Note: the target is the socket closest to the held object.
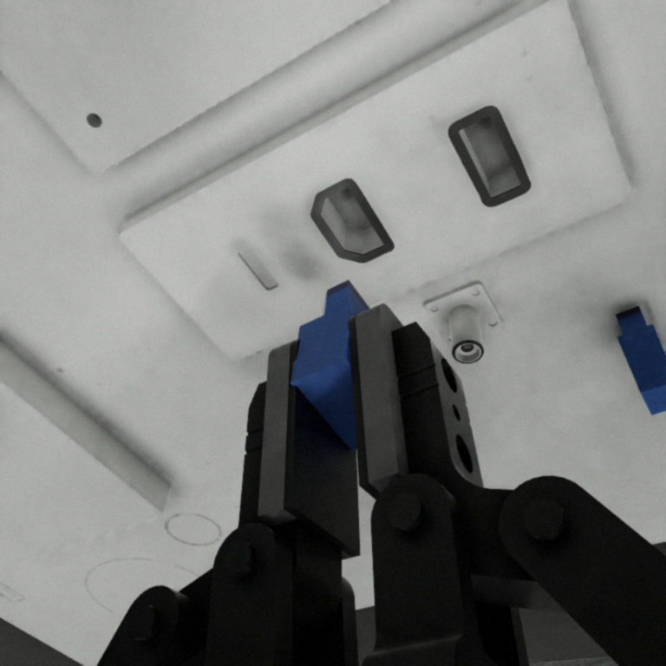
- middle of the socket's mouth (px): [349, 225]
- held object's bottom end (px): [354, 316]
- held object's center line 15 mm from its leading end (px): [351, 364]
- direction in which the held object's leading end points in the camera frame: [0.06, -0.65, 0.76]
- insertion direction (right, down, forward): [0.07, -0.66, 0.75]
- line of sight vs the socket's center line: 32°
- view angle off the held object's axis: 39°
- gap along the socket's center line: 31.5 mm
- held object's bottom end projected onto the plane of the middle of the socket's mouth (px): [360, 234]
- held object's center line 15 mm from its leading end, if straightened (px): [351, 364]
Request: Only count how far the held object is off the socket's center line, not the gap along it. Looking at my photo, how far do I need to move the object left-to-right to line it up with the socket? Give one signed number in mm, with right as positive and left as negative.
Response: -2.8 mm
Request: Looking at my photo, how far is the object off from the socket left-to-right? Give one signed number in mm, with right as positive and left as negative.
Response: +2.8 mm
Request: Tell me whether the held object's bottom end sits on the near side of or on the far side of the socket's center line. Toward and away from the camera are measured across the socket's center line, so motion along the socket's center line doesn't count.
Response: far side
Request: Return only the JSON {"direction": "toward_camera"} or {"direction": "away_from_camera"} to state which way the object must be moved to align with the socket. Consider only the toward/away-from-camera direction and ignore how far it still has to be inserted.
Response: {"direction": "toward_camera"}
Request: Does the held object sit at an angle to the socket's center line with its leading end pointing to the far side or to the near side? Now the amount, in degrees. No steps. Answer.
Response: 1° to the far side
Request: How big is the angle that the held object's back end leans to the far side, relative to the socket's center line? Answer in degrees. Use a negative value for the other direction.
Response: -1
